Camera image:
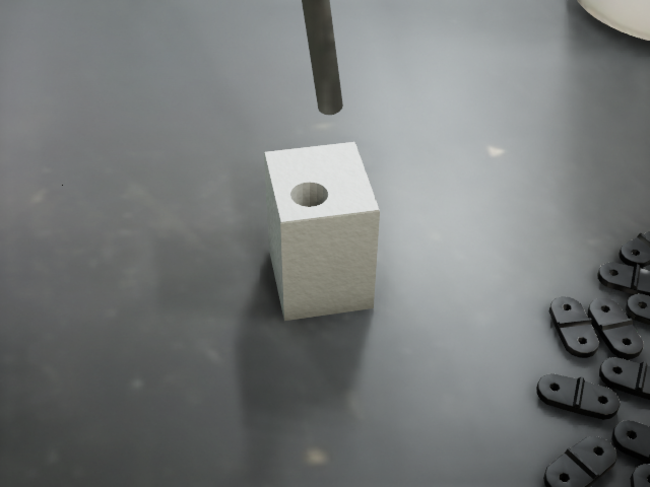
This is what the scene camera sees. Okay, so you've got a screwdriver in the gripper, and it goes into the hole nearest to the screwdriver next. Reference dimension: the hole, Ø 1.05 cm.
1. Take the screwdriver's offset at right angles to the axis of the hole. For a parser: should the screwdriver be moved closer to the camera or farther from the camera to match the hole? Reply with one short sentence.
It should be moved closer to the camera.
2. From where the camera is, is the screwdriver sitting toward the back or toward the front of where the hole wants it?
back
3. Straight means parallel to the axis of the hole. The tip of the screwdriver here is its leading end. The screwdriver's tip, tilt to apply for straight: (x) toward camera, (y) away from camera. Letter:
x
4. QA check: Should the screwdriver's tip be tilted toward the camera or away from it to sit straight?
The tip should be tilted 3.7° toward the camera.
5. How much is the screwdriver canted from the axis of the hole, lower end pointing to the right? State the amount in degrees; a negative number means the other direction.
6.9
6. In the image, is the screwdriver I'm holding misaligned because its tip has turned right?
Yes
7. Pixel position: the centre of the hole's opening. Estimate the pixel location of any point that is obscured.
(309, 194)
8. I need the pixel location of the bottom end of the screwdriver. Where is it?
(330, 108)
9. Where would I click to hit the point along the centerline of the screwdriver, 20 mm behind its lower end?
(321, 44)
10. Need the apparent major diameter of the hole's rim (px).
38
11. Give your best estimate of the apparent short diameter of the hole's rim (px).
25
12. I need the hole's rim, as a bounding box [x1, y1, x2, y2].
[290, 181, 328, 207]
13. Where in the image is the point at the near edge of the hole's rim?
(309, 207)
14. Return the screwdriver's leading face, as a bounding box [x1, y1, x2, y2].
[318, 100, 343, 116]
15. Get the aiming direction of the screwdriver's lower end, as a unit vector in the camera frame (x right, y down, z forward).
[0.11, 0.67, 0.73]
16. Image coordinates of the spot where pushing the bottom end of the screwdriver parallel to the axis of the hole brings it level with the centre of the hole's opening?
(329, 186)
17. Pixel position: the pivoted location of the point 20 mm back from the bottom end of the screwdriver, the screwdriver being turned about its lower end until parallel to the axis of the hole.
(331, 41)
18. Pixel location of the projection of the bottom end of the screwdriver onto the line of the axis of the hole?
(308, 115)
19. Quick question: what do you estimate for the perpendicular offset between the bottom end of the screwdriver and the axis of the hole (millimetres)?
6.6
